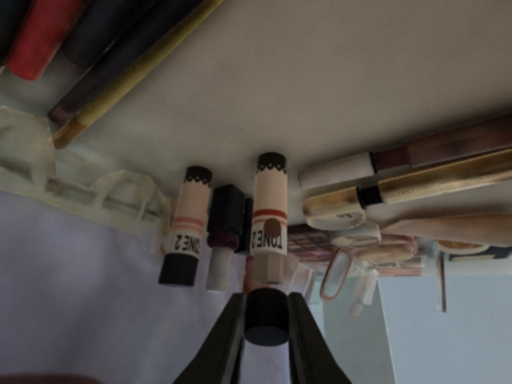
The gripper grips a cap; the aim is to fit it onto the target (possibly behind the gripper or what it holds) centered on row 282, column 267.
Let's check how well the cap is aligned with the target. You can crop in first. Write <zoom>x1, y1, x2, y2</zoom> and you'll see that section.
<zoom>220, 250, 320, 350</zoom>
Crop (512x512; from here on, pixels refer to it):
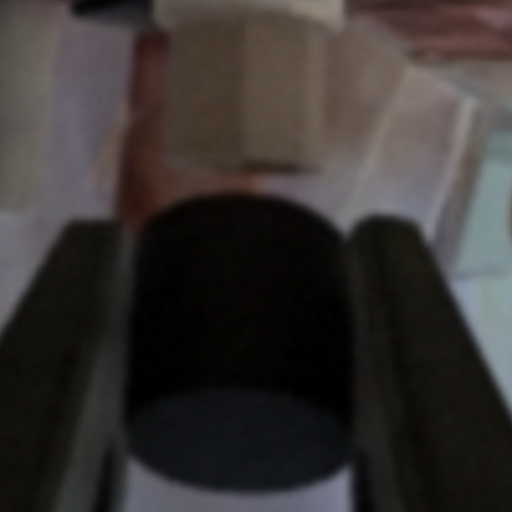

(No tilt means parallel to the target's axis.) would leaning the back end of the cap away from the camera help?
yes

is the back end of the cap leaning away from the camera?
no

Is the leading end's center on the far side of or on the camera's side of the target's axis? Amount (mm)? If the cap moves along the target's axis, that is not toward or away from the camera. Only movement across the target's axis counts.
Can't tell exactly from this view: somewhere between 5.0 mm to the camera's side and 12.0 mm to the far side. A closer look or another angle would help.
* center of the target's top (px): (242, 167)
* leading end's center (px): (241, 250)
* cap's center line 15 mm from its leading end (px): (239, 430)
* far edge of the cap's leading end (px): (240, 307)
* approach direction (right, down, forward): [0.06, -0.88, 0.46]
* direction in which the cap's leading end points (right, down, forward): [0.05, -0.58, 0.81]
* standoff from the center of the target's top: 7.2 mm
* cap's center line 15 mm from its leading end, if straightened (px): (234, 446)
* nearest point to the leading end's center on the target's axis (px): (239, 251)
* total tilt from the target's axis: 27°
